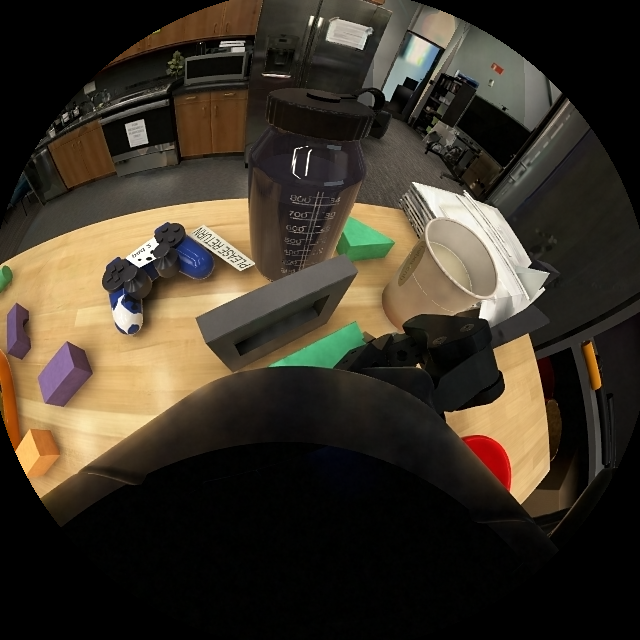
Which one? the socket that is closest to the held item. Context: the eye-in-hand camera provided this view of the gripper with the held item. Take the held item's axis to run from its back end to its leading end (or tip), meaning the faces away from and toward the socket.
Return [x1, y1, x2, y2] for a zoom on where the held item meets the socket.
[230, 280, 430, 480]
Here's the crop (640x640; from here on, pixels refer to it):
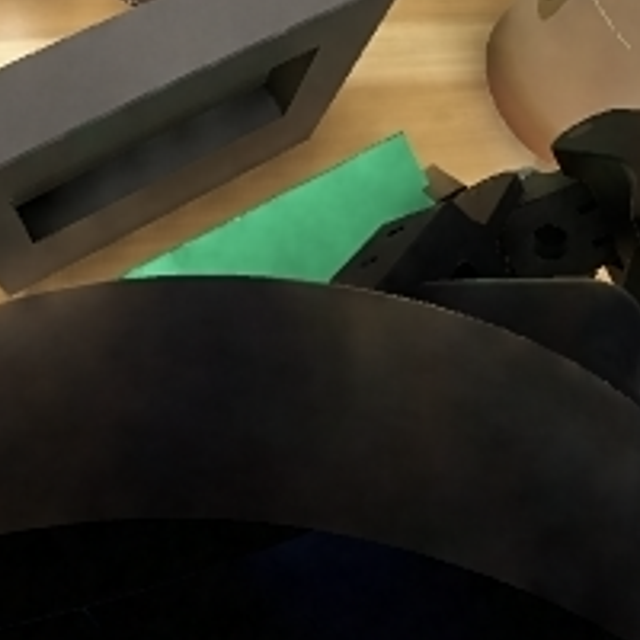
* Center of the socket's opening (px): [168, 149]
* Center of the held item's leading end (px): [253, 215]
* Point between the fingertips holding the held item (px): [293, 279]
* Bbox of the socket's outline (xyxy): [8, 44, 320, 244]
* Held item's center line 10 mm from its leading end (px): [273, 256]
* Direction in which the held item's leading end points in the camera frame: [-0.45, -0.88, 0.17]
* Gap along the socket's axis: 25.7 mm
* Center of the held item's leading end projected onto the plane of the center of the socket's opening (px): [196, 121]

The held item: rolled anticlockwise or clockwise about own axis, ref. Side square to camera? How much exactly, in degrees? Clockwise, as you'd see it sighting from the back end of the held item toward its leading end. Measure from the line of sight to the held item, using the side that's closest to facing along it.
Anticlockwise, 9°

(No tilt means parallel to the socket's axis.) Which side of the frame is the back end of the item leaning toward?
Left

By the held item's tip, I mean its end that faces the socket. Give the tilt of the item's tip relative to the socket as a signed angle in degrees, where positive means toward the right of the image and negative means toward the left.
+5°

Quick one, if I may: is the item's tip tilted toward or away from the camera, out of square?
Toward

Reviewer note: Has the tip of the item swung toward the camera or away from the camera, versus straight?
The tip has swung 4° toward the camera.

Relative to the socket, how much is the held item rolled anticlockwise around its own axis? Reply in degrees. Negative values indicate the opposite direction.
25

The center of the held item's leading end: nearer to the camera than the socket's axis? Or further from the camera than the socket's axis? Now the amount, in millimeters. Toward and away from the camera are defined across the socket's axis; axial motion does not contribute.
Hard to tell from this view: somewhere between 11.0 mm nearer and 0.0 mm. A closer look or another angle would help.
